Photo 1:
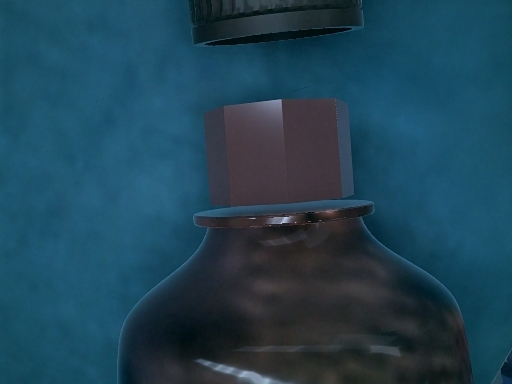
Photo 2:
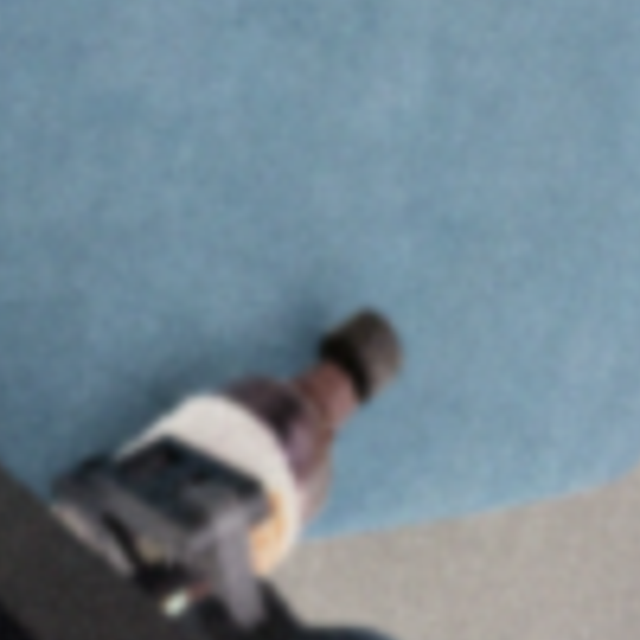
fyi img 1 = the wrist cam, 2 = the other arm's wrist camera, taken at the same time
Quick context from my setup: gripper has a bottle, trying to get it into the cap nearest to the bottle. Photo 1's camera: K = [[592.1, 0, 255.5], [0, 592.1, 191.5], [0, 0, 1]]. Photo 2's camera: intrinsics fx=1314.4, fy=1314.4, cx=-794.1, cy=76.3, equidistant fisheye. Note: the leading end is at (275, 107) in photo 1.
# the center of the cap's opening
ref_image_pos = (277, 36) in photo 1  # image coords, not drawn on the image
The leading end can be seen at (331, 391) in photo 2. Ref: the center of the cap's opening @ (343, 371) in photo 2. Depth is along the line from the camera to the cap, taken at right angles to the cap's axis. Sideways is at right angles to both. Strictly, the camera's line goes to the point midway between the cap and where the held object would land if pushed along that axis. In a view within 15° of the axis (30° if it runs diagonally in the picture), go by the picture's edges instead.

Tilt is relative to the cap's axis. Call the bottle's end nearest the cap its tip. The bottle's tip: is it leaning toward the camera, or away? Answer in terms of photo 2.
away
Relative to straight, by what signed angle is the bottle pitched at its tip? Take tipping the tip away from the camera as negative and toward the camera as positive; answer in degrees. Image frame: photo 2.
-7.6°
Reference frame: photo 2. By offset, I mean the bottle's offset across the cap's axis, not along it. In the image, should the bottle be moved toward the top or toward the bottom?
Top
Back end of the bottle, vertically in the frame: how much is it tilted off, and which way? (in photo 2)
5.5°, down
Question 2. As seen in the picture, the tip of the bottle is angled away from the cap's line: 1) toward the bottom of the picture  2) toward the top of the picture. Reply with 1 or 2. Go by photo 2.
2
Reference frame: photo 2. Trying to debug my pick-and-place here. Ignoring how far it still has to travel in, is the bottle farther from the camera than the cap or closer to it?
Closer
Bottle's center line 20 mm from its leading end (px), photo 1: (284, 221)
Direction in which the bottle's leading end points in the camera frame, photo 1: [-0.07, -1.00, -0.04]
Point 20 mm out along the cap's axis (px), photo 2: (305, 399)
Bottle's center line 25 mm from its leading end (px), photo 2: (289, 430)
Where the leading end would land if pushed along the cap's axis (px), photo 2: (353, 373)
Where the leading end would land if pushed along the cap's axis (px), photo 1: (268, 35)
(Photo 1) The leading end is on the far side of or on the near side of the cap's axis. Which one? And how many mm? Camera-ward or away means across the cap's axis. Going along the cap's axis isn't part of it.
Unclear from this view: probably between 14 mm to the near side and 1 mm to the near side. A closer look or another angle would help.
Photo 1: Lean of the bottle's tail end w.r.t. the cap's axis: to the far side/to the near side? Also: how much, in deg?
Near side, 9.3 degrees
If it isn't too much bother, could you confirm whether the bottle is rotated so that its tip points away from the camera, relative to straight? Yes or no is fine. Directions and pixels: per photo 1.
Yes
